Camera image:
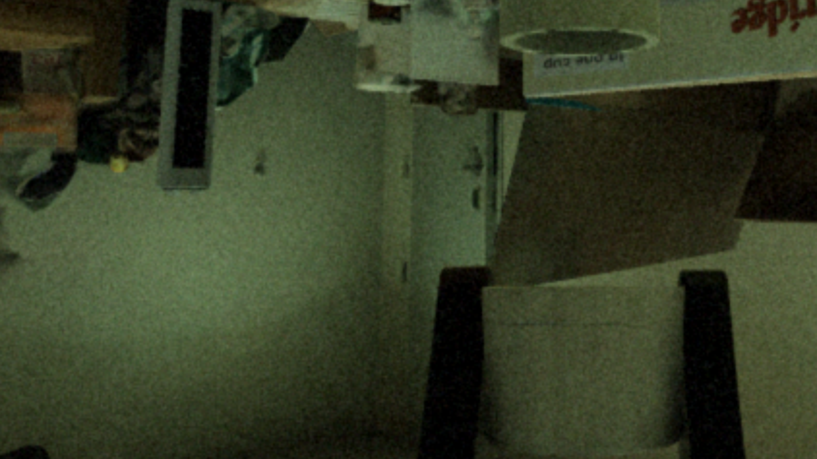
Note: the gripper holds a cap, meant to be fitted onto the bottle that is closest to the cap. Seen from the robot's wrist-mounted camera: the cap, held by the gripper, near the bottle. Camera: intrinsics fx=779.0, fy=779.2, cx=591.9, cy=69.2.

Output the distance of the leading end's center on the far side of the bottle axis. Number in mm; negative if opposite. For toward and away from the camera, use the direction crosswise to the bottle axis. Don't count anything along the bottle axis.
0.0

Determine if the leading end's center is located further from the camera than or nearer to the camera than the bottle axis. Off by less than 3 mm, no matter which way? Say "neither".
neither

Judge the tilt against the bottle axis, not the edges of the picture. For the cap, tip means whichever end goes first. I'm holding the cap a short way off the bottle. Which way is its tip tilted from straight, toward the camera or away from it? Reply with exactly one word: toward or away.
away

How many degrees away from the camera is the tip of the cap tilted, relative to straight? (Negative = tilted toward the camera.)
7°

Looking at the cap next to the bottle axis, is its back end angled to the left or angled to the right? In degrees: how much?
1 degree left

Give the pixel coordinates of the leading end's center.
(583, 286)

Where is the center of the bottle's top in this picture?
(580, 43)

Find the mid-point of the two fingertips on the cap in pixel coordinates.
(585, 289)

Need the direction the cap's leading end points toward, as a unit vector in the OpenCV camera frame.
[0.00, -0.96, 0.26]

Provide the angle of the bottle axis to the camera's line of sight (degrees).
80

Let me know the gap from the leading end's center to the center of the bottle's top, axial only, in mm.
37.2

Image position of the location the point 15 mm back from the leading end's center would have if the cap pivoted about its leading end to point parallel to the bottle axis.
(584, 390)
